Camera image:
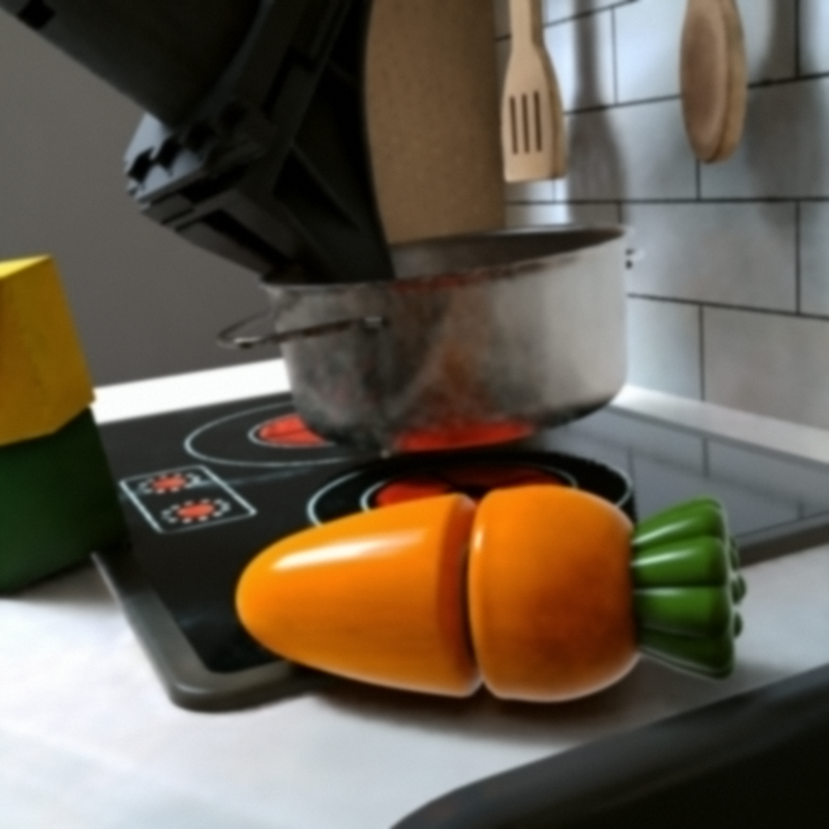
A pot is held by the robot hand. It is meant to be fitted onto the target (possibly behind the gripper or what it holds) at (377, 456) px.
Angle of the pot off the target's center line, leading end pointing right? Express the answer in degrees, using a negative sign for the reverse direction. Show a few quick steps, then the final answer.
Leading end at (463, 408)
50 mm back along its center line: (444, 258)
If it were straight, that would be at (450, 257)
The difference has a component of 6.5 px left
At about 3.1 px/mm, that's 6.5 / 3.1 = 2.1 mm
Its rear end leans asin(2.1 / 50) = 2° that way, so its leading end points right
Answer: 2
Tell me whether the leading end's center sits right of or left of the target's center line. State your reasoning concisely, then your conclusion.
Leading end at (463, 408), target at (377, 456)
Gap along the axis ≈ 12.2 mm
Pushed straight on, it lands at (466, 443)
Its miss has a component of 89.8 px right
Scale that way ≈ 3.01 px/mm
Offset = 89.8 / 3.01 = 29.8 mm
Answer: right
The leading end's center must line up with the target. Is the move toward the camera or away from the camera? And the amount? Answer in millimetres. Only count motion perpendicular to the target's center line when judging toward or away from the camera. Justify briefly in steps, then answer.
Leading end at (463, 408), target at (377, 456)
Gap along the axis ≈ 12.2 mm
Pushed straight on, it lands at (466, 443)
Its miss has a component of 4.3 px away from the camera
Scale that way ≈ 0.75 px/mm
Offset = 4.3 / 0.75 = 5.7 mm
Answer: toward, 5.7 mm
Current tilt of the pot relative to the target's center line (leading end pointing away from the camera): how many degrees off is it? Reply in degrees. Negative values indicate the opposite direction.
1
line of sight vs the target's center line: 75 deg
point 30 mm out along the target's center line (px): (368, 367)
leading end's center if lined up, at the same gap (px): (373, 420)
